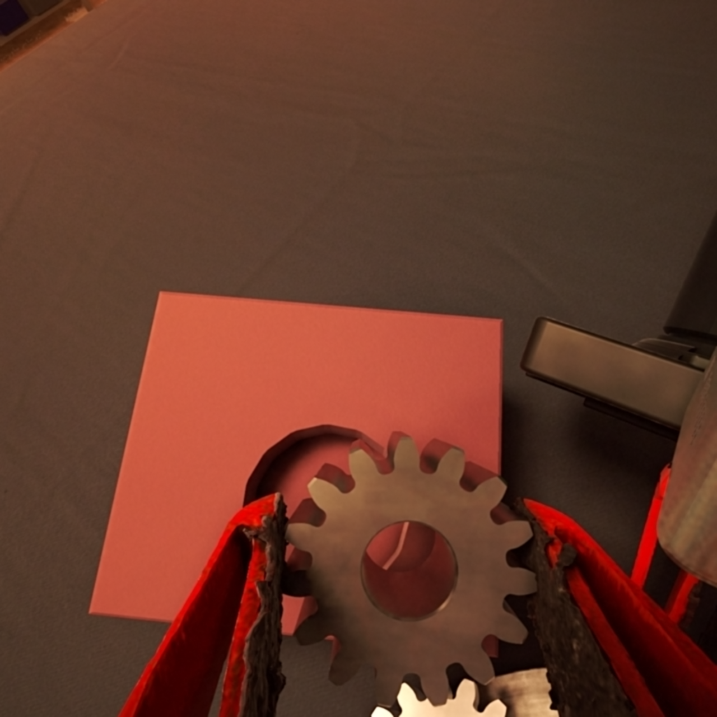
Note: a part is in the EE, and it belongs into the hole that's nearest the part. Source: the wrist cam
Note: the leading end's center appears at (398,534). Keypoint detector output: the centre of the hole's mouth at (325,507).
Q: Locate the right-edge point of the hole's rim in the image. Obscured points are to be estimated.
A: (410,507)
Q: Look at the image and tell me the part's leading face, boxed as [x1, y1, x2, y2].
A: [297, 432, 500, 639]
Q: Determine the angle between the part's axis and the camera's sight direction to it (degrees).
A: 13.1°
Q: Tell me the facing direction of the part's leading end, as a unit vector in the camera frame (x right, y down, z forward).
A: [0.01, 0.10, 1.00]
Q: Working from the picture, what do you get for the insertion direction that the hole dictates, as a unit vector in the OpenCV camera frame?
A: [0.01, 0.30, 0.96]
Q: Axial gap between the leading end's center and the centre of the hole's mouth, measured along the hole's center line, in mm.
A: Hard to tell from nearly end-on: roughly 18 to 34 mm. A look from the side would help.
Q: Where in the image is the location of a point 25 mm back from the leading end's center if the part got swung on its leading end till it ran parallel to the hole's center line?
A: (408,537)
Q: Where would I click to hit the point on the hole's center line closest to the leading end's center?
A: (316,504)
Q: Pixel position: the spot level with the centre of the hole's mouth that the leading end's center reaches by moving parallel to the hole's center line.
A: (392,532)
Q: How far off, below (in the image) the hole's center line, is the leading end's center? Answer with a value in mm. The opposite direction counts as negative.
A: 6.0
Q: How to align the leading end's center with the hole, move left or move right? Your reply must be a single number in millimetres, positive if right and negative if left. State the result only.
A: -17.3
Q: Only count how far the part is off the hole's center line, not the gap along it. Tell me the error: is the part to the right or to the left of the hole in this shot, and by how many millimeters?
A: To the right, 17.3 millimeters
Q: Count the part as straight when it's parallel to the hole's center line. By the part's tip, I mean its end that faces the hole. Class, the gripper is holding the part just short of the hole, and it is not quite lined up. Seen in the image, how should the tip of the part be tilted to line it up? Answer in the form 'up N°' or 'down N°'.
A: down 11.6°
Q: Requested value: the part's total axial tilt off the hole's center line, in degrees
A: 11.6°
